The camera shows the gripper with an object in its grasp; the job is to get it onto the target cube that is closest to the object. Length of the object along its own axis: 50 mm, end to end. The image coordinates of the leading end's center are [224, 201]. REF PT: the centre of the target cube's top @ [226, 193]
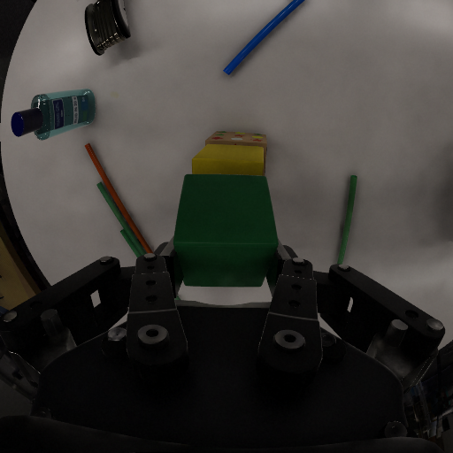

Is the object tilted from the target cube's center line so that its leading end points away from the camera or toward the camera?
Toward

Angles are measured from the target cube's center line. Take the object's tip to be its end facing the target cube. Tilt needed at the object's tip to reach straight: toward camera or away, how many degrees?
Away, 17°

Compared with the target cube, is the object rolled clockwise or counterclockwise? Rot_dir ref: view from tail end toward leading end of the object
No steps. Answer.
Clockwise

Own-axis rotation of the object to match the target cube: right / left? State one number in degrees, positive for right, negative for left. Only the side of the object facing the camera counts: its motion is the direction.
-3

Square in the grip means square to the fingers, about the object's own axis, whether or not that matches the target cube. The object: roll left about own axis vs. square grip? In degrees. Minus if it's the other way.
-2

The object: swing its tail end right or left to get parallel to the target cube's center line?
Left

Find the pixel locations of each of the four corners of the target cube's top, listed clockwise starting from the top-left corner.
[190, 158], [263, 162], [258, 226], [193, 220]

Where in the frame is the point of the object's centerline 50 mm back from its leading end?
[224, 269]

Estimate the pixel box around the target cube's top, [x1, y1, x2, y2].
[190, 158, 263, 226]

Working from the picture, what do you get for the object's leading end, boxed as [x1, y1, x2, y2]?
[184, 172, 266, 225]

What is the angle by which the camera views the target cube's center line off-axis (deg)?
25°

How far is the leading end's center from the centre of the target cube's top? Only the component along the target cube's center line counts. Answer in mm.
13.0 mm

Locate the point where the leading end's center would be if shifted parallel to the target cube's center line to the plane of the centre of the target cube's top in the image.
[227, 193]
